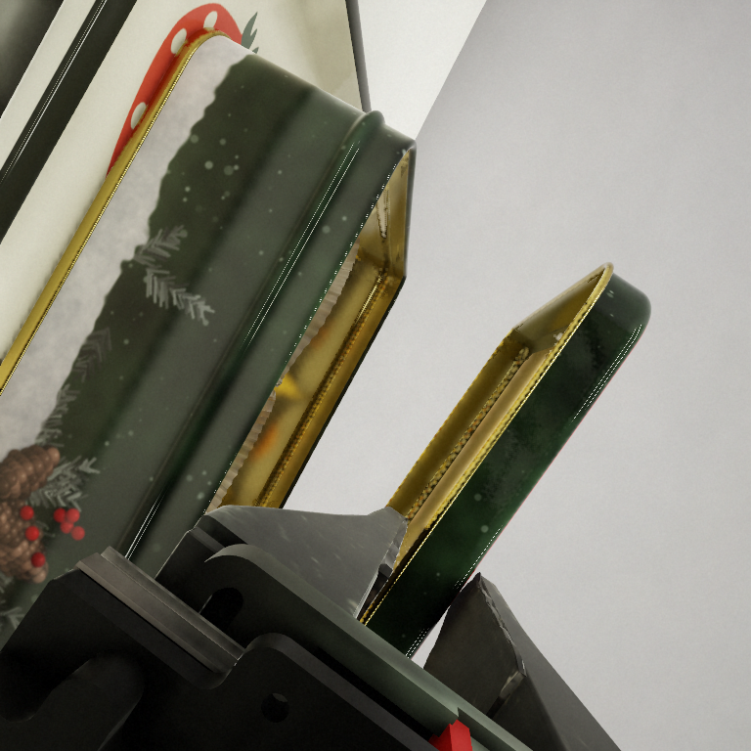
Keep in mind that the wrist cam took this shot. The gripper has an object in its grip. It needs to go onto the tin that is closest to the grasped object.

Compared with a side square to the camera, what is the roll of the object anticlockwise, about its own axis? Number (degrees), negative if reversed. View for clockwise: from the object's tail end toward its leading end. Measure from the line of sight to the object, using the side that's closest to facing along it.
9
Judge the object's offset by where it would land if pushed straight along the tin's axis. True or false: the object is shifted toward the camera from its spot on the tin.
False
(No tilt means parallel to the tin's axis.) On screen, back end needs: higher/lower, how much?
Higher, 7°
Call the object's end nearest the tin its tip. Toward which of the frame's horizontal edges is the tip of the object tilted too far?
Toward the top edge
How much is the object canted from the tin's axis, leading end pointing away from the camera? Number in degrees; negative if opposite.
0
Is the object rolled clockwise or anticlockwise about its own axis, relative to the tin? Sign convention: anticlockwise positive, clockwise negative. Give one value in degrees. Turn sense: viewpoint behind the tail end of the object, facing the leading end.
2
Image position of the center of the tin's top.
(300, 433)
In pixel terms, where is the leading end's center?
(410, 492)
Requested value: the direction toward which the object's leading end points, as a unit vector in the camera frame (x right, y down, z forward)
[-0.81, -0.57, 0.08]
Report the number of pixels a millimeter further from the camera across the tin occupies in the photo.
0.3
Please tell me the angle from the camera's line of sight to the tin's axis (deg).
83 degrees
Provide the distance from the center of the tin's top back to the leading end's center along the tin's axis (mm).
46 mm
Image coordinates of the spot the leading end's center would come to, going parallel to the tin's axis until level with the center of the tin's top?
(303, 434)
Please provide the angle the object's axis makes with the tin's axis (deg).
7 degrees
